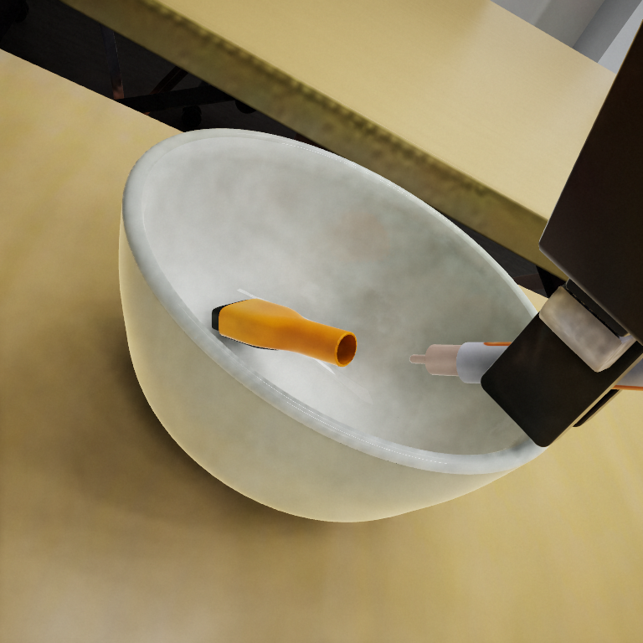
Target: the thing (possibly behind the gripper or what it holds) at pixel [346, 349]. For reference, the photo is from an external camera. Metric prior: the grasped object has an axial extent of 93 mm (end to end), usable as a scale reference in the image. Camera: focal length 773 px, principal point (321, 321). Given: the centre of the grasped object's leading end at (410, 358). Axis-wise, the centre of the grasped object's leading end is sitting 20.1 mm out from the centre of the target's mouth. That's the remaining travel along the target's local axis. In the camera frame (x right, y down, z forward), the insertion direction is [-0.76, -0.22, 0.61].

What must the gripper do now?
Swing the grasped object's tail end 12° toward the bottom of the picture and 6° to the far side, pivoting on its leading end. Shift the grasped object 2.7 mm toward the bottom of the picture and 1.2 mm to the near side. Then slide it straight in.
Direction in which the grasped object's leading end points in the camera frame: [-0.74, 0.01, 0.67]
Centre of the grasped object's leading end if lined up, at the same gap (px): (405, 367)
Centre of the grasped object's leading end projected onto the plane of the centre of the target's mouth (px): (351, 341)
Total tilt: 14°
